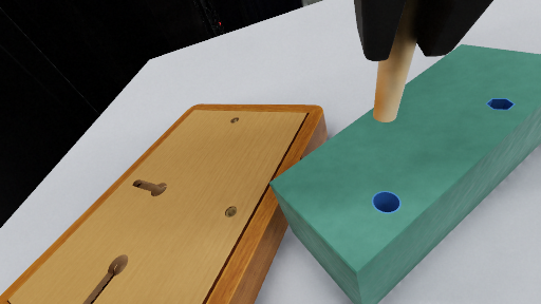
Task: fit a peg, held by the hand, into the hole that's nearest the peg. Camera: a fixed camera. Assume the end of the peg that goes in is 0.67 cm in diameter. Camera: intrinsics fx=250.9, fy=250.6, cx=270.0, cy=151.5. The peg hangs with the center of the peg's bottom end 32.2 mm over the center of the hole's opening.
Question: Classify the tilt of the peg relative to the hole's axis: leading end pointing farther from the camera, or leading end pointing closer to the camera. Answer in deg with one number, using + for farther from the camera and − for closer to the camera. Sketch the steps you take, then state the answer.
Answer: If it were straight, the peg would be seen about 52° from end-on
It's seen about 51° from end-on
Its rear end leans 52 - 51 = 1° closer to the camera, so its leading end points farther from the camera
Answer: 1
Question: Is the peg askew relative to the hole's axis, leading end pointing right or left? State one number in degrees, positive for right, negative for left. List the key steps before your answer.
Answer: Leading end at (384, 115)
20 mm back along its center line: (400, 27)
If it were straight, that would be at (384, 28)
The difference has a component of 17.0 px right
At about 6.24 px/mm, that's 17.0 / 6.24 = 2.7 mm
Its rear end leans asin(2.7 / 20) = 8° that way, so its leading end points left
Answer: -8
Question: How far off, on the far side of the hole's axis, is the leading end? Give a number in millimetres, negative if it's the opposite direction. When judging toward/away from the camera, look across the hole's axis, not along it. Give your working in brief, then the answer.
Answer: Leading end at (384, 115), hole at (386, 201)
Gap along the axis ≈ 32.2 mm
Pushed straight in, it lands at (384, 195)
Its miss has a component of 5.9 px farther from the camera
Scale that way ≈ 2.63 px/mm
Offset = 5.9 / 2.63 = 2.2 mm
Answer: 2.2
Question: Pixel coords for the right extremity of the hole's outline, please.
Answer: (399, 202)
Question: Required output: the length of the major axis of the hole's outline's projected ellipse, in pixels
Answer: 27
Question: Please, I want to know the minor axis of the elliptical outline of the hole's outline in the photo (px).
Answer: 20
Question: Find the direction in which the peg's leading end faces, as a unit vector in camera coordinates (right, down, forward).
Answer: [0.18, 0.68, 0.71]
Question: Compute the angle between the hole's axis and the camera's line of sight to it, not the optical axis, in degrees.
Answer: 34
